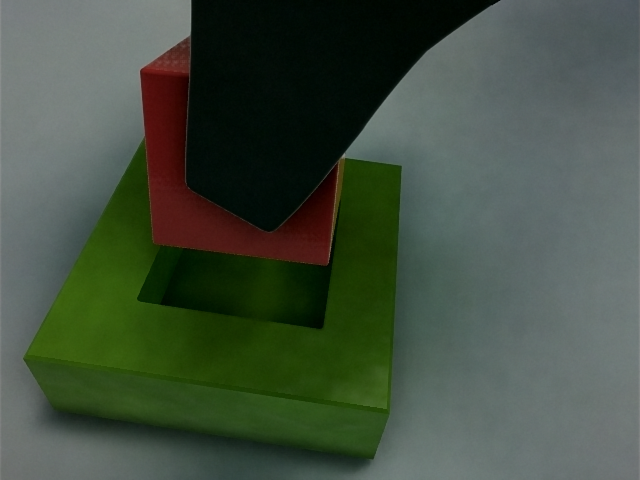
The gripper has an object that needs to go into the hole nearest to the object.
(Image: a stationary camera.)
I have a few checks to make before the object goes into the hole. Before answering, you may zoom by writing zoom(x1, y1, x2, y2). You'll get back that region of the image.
zoom(130, 40, 520, 430)
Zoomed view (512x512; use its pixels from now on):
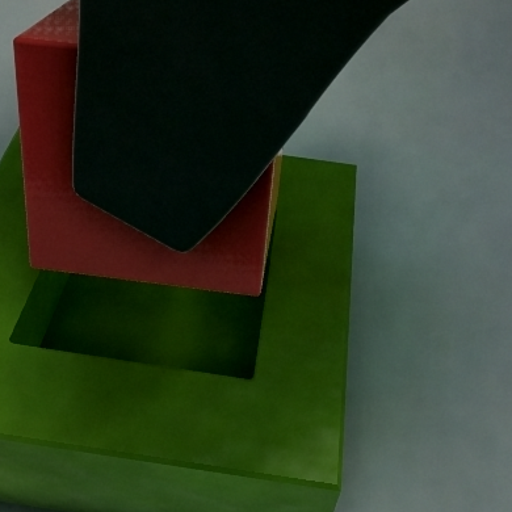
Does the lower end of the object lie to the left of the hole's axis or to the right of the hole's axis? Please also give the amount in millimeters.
right, 2.6 mm
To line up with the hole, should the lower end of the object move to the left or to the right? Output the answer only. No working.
left
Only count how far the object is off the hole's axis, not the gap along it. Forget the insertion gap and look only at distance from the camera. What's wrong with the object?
Too far from the camera.
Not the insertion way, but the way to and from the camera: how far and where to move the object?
2.3 mm closer to the camera
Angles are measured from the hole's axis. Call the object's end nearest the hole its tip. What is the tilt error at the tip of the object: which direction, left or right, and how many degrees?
Left, 2°
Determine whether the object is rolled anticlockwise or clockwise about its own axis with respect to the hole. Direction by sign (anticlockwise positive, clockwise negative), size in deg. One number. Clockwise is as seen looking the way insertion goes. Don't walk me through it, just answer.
0
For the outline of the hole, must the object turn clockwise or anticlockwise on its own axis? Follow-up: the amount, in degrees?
0°
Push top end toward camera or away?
toward
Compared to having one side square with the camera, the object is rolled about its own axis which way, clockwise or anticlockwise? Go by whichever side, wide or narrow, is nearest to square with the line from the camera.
clockwise
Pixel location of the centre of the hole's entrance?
[155, 270]
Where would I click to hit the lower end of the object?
[167, 228]
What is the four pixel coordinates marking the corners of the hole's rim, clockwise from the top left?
[77, 181], [278, 209], [253, 379], [7, 343]
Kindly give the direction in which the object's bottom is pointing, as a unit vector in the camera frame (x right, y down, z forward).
[-0.07, 0.85, 0.52]
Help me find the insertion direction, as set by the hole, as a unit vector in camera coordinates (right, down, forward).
[-0.07, 0.67, 0.74]
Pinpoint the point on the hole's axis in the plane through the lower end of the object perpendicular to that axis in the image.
[154, 236]
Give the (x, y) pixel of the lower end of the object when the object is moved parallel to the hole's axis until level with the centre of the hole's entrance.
[168, 261]
